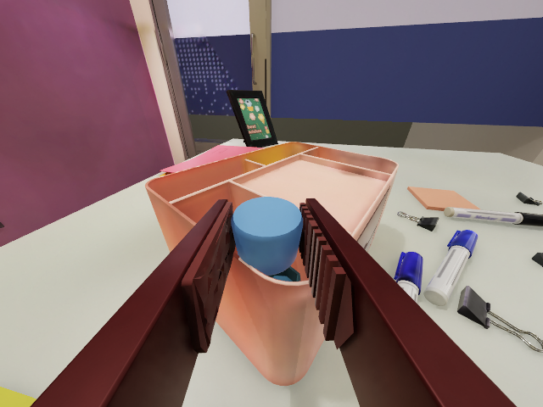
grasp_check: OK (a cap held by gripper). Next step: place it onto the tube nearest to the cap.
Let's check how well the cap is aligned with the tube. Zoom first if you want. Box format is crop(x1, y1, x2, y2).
crop(200, 190, 340, 330)
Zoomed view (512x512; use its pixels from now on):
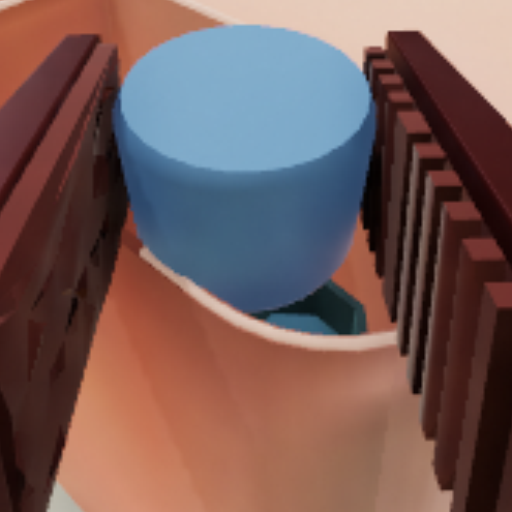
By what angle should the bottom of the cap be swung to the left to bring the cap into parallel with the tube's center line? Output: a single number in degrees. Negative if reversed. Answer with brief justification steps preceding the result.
Bottom at [246, 226]
20 mm back along its center line: [245, 94]
If it were straight, that would be at [246, 91]
The difference has a component of 0.7 px to the left
At about 9.41 px/mm, that's 0.7 / 9.41 = 0.1 mm
Its back end leans asin(0.1 / 20) = 0° that way
Answer: 0
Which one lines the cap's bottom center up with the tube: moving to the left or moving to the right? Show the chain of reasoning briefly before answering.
Bottom at [246, 226], tube at [298, 328]
Gap along the axis ≈ 19.7 mm
Pushed straight on, it lands at [246, 330]
Its miss has a component of 51.2 px to the left
Scale that way ≈ 7.25 px/mm
Offset = 51.2 / 7.25 = 7.1 mm
Answer: Right
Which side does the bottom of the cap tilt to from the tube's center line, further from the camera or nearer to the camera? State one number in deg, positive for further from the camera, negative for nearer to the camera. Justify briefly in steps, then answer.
If it were straight, the cap would be seen about 44° from end-on
It's seen about 43° from end-on
Its back end leans 44 - 43 = 1° nearer to the camera, so its bottom points further from the camera
Answer: +1
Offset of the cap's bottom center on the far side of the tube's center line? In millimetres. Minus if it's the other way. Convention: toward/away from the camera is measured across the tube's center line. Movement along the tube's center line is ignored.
-0.7
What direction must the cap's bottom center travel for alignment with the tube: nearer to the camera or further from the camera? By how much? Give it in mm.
Further, 0.7 mm
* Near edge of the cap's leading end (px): [239, 318]
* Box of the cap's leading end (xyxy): [141, 157, 351, 318]
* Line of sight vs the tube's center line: 36°
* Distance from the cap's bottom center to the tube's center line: 7.1 mm
